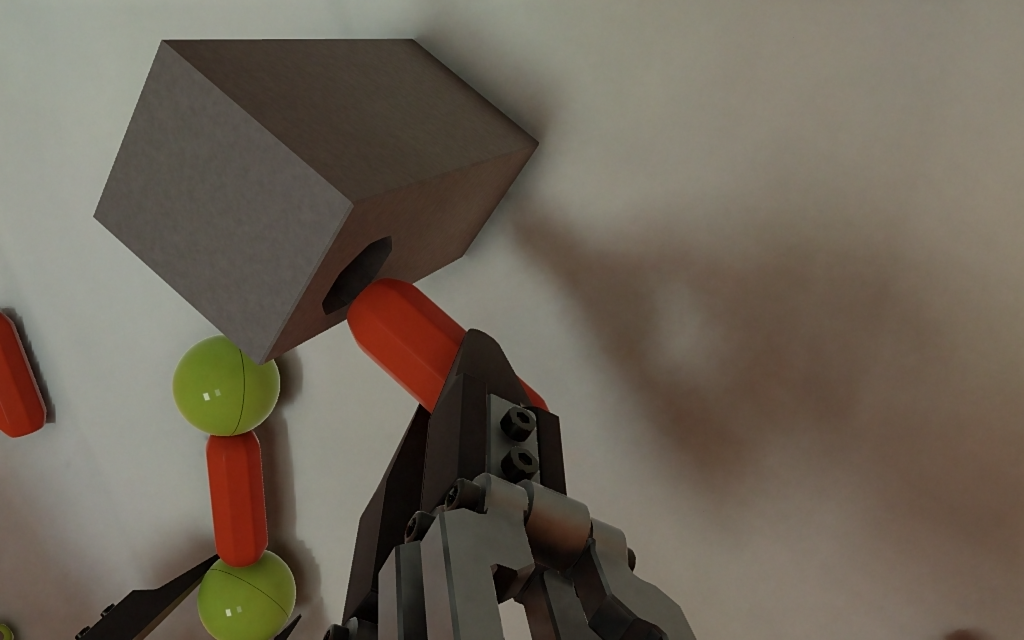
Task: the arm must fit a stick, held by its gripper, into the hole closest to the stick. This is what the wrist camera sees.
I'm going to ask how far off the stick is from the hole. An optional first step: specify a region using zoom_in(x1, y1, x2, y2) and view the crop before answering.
zoom_in(280, 190, 500, 410)
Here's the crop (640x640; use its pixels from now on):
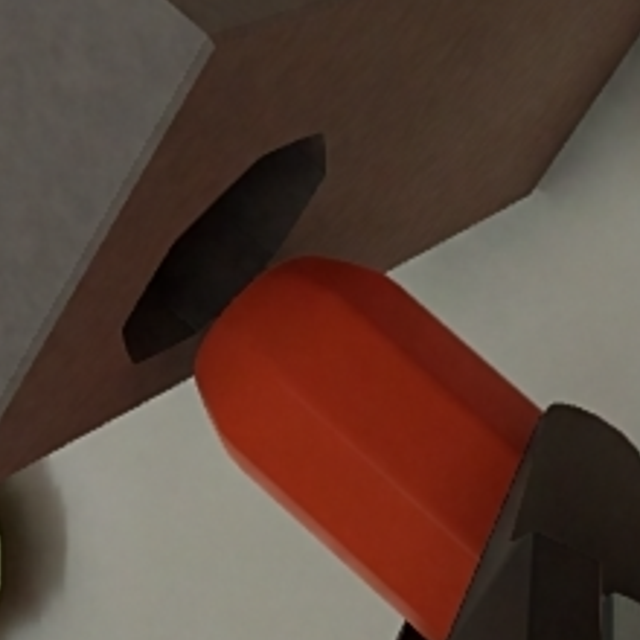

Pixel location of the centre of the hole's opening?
[227, 248]

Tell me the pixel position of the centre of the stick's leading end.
[250, 315]

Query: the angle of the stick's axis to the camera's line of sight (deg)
72°

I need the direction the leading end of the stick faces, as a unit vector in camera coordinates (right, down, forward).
[-0.75, -0.64, 0.17]

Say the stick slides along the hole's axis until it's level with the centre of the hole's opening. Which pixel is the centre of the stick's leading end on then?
[220, 289]

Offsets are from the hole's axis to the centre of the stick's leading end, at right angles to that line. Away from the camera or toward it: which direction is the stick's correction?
Toward the camera.

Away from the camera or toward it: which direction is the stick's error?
Away from the camera.

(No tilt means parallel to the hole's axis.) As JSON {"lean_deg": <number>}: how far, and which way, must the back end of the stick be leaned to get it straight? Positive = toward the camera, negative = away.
{"lean_deg": -4}

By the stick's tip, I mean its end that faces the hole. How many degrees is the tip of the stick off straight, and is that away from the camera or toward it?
4°, away from the camera

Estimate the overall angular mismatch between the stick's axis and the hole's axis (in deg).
4°

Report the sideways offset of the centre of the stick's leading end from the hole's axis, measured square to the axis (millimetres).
6.5 mm
